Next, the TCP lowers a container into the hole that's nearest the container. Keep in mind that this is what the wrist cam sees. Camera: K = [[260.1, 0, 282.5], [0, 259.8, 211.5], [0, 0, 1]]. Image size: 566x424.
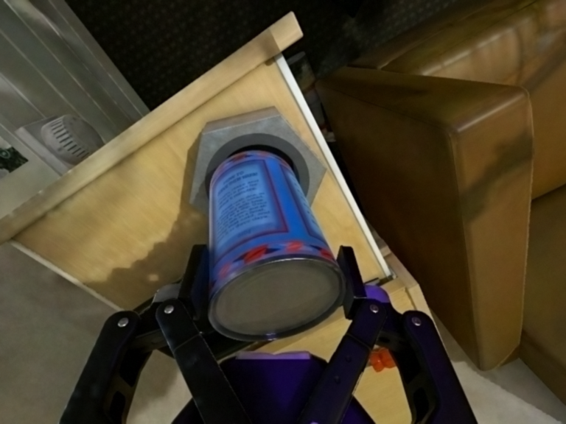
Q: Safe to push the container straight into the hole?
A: No. Tilt the container's back end 3 deg to the left and 8 deg toward the viewer, pivoting on its leading end. Shift the container 4.8 mm to the right and 7.2 mm away from the viewer. Then guide it straight in.
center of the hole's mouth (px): (258, 185)
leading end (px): (254, 189)
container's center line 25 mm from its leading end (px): (258, 207)
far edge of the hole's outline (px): (263, 220)
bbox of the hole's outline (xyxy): [215, 144, 299, 220]
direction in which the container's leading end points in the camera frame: [-0.21, -0.62, 0.76]
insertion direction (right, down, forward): [-0.15, -0.51, 0.85]
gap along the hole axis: 21.5 mm
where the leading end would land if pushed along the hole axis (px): (252, 179)
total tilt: 9 deg
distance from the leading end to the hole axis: 8.6 mm
